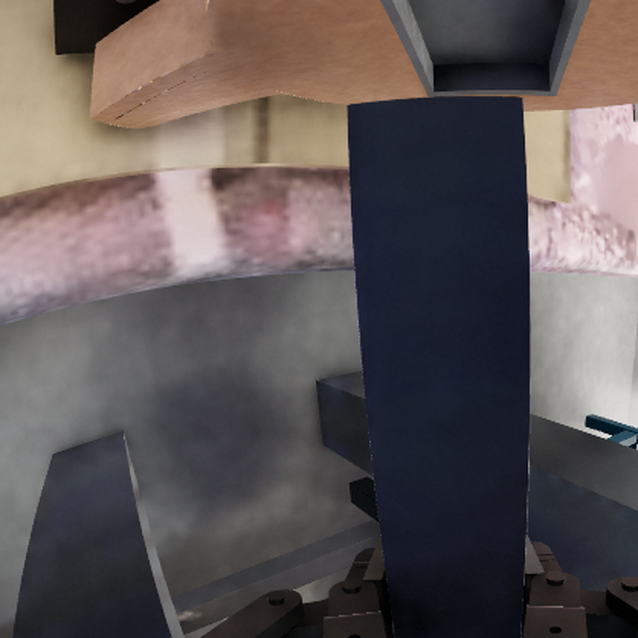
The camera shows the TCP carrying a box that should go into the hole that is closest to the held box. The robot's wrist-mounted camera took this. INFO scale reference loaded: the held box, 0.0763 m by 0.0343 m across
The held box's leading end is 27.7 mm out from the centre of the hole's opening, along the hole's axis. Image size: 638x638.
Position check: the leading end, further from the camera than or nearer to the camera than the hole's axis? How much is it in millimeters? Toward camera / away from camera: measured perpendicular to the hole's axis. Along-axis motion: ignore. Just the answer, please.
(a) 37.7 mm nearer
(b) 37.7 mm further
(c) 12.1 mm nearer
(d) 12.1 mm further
d

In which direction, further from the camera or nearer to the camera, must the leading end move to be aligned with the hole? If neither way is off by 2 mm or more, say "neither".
nearer

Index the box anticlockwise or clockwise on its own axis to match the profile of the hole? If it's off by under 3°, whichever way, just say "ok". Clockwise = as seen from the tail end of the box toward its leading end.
anticlockwise

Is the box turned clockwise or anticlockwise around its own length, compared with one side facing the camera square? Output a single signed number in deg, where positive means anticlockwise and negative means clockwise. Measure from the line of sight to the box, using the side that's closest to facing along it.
0

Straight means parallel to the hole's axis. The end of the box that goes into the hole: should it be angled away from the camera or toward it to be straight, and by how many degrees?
Toward the camera, 2°

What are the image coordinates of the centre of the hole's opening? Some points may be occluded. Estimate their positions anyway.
(489, 40)

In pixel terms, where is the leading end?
(436, 145)

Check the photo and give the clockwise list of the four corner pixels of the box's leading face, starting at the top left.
(346, 103), (523, 95), (487, 173), (387, 178)

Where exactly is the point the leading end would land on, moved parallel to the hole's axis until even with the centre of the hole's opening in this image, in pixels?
(434, 59)

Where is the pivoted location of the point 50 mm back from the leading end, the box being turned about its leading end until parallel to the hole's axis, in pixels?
(440, 319)

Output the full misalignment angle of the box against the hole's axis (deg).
2°
